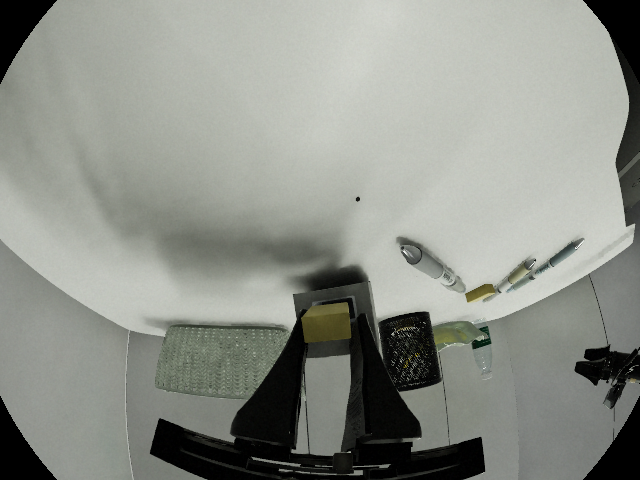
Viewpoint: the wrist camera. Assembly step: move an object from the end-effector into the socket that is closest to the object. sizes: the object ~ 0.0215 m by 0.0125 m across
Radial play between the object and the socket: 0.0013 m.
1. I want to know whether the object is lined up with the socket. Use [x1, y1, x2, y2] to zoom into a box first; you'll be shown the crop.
[280, 270, 380, 370]
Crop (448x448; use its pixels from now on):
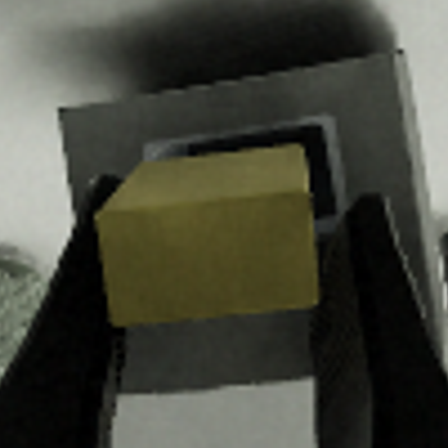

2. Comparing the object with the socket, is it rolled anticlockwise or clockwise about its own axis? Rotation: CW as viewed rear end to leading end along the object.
Clockwise

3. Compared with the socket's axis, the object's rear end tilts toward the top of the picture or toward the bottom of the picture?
Down

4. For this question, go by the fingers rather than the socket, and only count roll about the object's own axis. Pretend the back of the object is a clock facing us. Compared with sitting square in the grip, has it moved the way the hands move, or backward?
It has moved backward, 12°.

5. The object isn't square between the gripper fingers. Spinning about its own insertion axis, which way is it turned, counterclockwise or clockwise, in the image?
counterclockwise

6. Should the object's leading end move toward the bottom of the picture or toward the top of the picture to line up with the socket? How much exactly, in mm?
0.2 mm up

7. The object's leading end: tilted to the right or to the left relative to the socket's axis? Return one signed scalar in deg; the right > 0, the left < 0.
-9
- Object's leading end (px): [225, 199]
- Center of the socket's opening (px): [244, 190]
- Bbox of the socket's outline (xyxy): [152, 122, 340, 254]
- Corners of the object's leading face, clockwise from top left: [136, 161], [303, 142], [314, 236], [148, 254]
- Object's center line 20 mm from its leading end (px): [215, 234]
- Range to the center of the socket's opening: 15.2 cm
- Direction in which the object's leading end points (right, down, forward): [0.09, 0.11, 0.99]
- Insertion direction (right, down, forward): [0.25, 0.19, 0.95]
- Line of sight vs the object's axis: 12°
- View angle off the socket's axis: 12°

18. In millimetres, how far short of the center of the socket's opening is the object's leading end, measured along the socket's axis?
Hard to tell from nearly end-on: probably 8 to 24 mm. A look from the side would settle it.
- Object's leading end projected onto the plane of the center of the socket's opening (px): [240, 191]
